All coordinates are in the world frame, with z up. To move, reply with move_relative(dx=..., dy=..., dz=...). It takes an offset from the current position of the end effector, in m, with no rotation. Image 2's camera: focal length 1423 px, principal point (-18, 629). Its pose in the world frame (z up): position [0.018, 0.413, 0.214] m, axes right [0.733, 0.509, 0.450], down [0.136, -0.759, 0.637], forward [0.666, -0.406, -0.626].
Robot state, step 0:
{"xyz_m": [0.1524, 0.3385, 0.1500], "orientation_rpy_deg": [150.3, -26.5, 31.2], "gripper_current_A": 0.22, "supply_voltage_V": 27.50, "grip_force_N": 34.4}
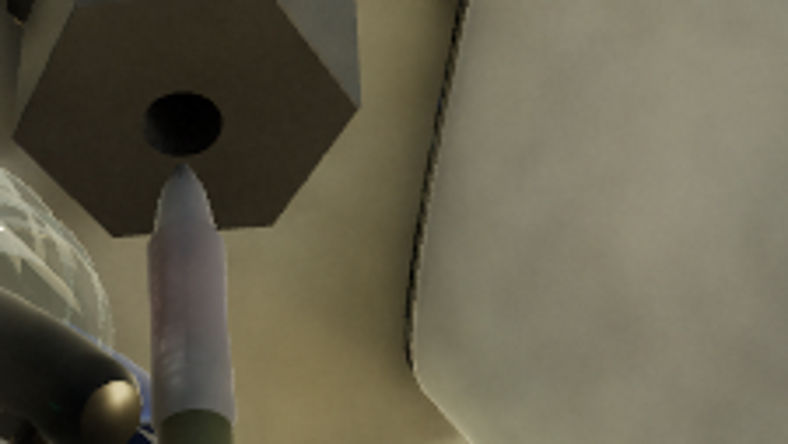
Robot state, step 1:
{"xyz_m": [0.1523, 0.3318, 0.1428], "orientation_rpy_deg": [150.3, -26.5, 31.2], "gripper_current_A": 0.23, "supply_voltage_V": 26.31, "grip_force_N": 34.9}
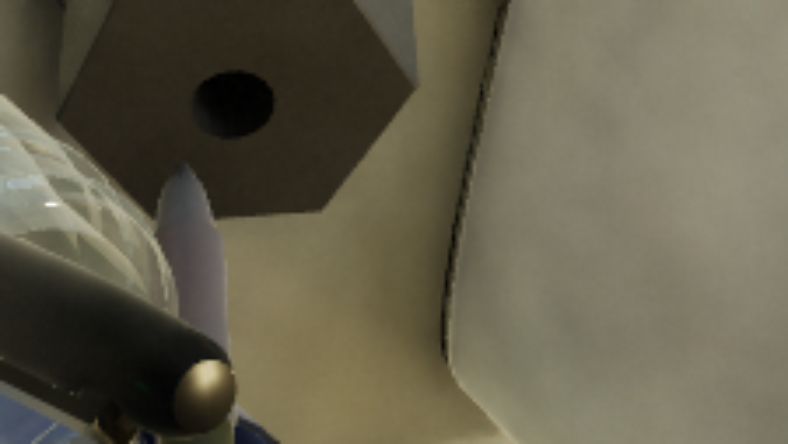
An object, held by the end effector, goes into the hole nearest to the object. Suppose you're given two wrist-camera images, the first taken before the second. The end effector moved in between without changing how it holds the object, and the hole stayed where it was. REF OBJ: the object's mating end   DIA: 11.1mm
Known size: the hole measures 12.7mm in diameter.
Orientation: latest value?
[150.3, -26.5, 31.2]

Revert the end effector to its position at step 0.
move_relative(dx=0.0001, dy=0.0067, dz=0.0072)

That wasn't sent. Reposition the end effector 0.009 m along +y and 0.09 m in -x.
move_relative(dx=-0.0900, dy=0.0090, dz=0.0000)
